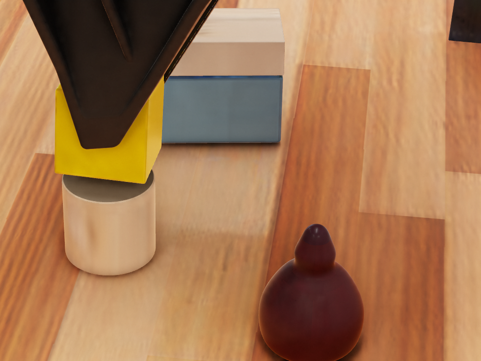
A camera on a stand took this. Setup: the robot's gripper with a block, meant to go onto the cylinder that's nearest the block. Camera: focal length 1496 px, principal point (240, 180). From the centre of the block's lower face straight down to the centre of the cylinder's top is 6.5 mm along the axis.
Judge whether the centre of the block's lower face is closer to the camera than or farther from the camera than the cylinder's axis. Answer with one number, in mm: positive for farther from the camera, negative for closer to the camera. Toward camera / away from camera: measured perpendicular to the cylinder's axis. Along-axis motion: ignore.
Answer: -0.5
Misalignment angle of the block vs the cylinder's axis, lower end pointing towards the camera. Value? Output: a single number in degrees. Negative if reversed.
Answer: 6
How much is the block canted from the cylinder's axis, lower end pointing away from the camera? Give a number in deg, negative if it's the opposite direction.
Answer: -6
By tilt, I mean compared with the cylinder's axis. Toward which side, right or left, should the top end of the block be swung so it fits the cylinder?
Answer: left
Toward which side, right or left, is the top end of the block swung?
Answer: right
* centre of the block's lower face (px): (109, 160)
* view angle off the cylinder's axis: 57°
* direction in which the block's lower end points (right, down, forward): [-0.07, 0.89, 0.45]
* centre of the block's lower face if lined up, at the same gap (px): (108, 159)
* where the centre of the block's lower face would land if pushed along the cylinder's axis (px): (109, 177)
